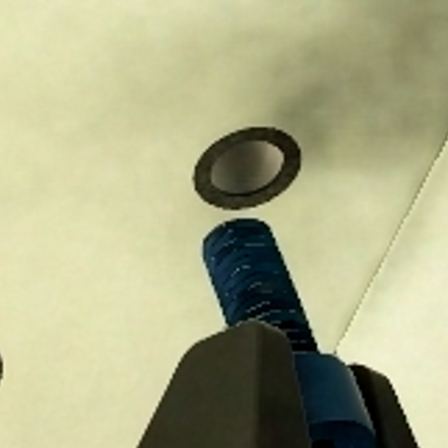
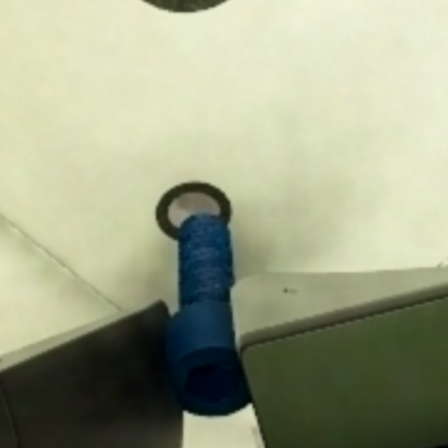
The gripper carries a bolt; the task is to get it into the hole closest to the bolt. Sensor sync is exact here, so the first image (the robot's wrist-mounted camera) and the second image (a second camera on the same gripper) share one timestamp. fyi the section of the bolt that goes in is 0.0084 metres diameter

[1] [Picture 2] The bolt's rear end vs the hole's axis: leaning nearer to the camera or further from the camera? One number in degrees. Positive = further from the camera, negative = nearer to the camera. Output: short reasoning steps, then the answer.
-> Leading end at [204, 233]
20 mm back along its center line: [211, 330]
If it were straight, that would be at [213, 330]
The difference has a component of 0.2 px nearer to the camera
At about 5.47 px/mm, that's 0.2 / 5.47 = 0.0 mm
Its rear end leans asin(0.0 / 20) = 0° that way
Answer: 0
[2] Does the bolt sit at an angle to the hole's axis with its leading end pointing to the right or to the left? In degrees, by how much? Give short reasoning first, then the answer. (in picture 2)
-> Leading end at [204, 233]
20 mm back along its center line: [211, 330]
If it were straight, that would be at [213, 330]
The difference has a component of 1.8 px to the left
At about 7.23 px/mm, that's 1.8 / 7.23 = 0.2 mm
Its rear end leans asin(0.2 / 20) = 1° that way, so its leading end points to the right
Answer: 1° right
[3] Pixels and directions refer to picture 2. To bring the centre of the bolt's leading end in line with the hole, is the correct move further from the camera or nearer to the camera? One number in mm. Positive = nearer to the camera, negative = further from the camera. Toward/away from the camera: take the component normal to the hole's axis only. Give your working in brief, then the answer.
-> Picture 2: leading end at [204, 233], hole at [193, 213]
Picture 1: leading end at [235, 240], hole at [247, 169]
Let g be the gap along the axis, d the offset away from picture 2's camera, and s the offset to the right in picture 2
s ≈ 1.4 mm
In picture 2 it looks 3.2 mm out along the axis: 0.63 g + 0.78 d - 0.01 s = 3.2
In picture 1 it looks 6.9 mm out along the axis: 0.72 g - 0.22 d - 0.66 s = 6.9
Solving: g = 9.7 mm, d = -3.7 mm
Answer: -3.7
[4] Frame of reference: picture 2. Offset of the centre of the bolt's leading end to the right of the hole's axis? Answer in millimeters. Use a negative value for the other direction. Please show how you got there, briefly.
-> Leading end at [204, 233], hole at [193, 213]
Gap along the axis ≈ 9.7 mm
Pushed straight in, it lands at [200, 194]
Its miss has a component of 8.5 px to the right
Scale that way ≈ 5.89 px/mm
Offset = 8.5 / 5.89 = 1.4 mm
Answer: 1.4
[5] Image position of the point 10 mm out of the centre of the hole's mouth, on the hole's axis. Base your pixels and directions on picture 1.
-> [271, 230]
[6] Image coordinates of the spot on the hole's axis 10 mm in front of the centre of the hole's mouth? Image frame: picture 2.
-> [197, 254]
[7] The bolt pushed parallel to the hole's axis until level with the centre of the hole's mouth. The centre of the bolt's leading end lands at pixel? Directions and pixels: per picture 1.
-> [214, 181]
